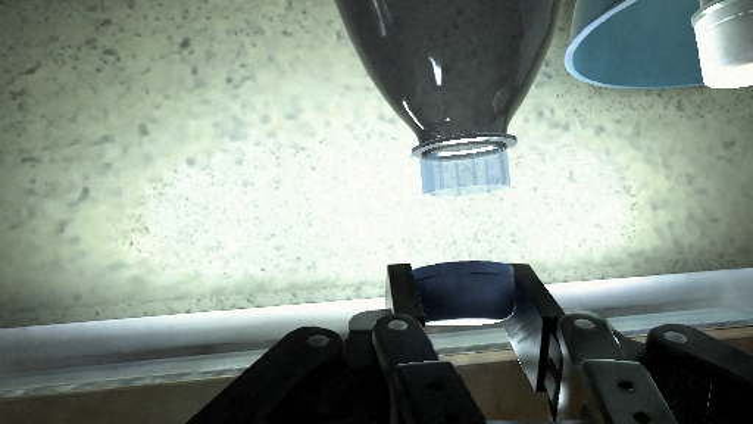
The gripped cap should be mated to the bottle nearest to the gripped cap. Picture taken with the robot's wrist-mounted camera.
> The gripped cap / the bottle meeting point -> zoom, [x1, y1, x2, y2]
[360, 140, 570, 350]
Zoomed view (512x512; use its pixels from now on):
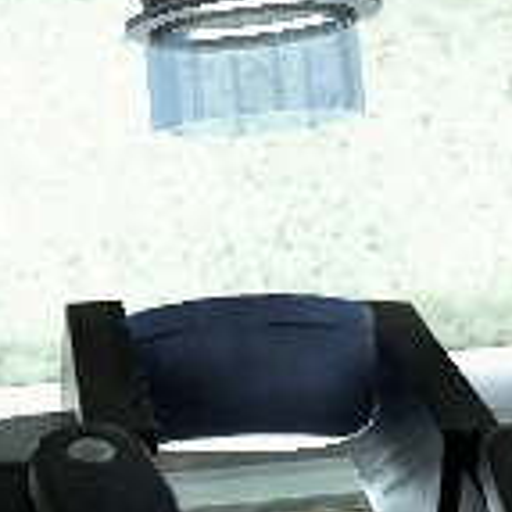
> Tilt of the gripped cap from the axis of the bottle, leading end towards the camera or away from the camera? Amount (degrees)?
away, 12°
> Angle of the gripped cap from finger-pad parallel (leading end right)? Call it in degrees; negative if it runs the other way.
-1
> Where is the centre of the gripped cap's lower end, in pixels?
(240, 319)
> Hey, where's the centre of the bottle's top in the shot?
(260, 126)
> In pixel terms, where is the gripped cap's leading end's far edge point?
(244, 341)
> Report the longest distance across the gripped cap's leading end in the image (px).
257 px
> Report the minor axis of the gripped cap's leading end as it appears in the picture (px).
47 px
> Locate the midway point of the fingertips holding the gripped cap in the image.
(232, 370)
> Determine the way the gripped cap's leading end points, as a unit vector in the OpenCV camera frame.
[-0.03, -0.96, 0.29]
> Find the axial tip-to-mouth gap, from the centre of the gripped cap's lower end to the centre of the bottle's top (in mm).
23.9 mm
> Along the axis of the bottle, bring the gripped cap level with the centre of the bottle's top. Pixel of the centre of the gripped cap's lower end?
(225, 130)
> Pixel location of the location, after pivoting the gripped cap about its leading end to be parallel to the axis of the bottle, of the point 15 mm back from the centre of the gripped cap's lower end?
(250, 440)
